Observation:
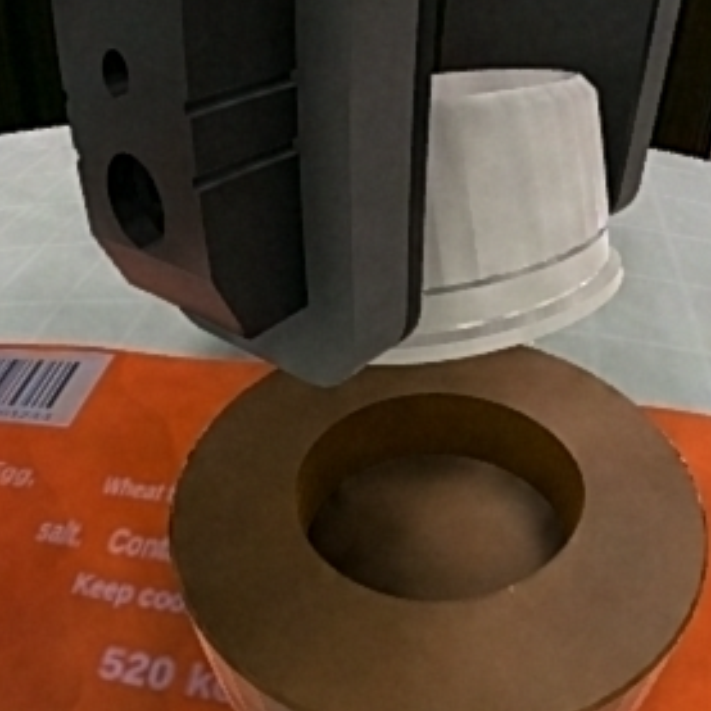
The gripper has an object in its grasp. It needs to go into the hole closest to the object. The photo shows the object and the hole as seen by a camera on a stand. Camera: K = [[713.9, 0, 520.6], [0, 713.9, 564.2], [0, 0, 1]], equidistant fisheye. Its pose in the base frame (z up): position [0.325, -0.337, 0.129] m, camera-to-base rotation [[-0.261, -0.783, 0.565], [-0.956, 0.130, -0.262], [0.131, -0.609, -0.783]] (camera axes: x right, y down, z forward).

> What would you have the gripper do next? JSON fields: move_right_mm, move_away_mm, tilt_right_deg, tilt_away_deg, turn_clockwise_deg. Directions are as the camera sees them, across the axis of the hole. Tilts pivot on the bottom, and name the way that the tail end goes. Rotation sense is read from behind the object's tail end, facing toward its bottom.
{"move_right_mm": 0.6, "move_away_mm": -0.1, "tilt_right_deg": 11, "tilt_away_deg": -9, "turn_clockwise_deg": 0}
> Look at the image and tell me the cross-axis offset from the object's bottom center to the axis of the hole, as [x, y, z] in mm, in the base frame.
[-0.2, -0.5, 0.0]
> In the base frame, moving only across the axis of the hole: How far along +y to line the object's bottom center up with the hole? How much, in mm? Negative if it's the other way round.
-1
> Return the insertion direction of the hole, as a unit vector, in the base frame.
[0.00, 0.00, -1.00]
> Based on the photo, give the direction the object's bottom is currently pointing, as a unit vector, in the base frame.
[-0.19, -0.16, -0.97]
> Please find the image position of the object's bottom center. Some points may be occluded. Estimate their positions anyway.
(452, 285)
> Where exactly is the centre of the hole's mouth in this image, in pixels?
(442, 483)
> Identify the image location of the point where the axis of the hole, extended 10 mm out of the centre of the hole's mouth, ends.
(446, 418)
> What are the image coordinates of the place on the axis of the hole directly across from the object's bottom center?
(458, 286)
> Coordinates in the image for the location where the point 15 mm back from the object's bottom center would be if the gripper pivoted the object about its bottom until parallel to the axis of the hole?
(467, 133)
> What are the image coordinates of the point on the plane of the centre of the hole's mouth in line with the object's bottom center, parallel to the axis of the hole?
(437, 482)
